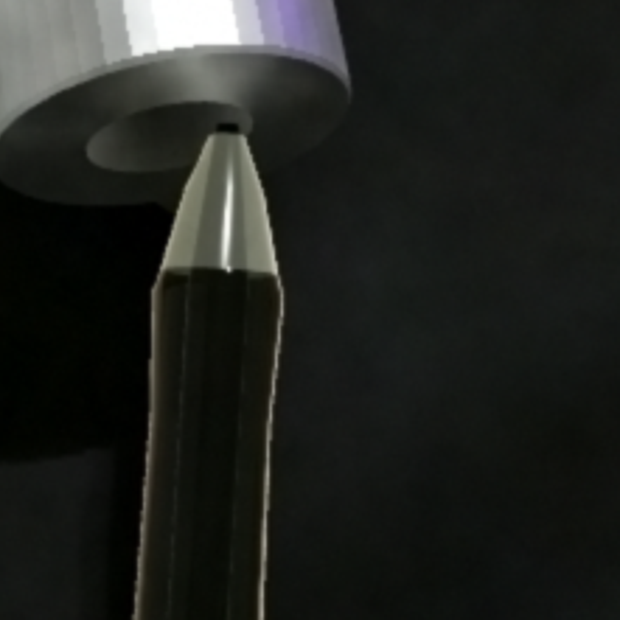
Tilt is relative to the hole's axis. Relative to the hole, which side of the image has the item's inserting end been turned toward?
Right
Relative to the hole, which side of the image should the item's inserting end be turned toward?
Left
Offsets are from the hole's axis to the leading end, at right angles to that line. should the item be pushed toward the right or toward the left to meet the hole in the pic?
toward the left
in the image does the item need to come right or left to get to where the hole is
left
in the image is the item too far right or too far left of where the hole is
too far right
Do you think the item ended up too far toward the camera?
Yes
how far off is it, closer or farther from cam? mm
closer, 2.4 mm
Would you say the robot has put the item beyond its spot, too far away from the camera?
No
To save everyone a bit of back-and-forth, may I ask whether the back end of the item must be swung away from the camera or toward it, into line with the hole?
Toward
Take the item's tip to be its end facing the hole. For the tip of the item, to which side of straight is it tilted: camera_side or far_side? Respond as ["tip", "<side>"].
["tip", "camera_side"]
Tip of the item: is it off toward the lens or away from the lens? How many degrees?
Toward the lens, 10.8°
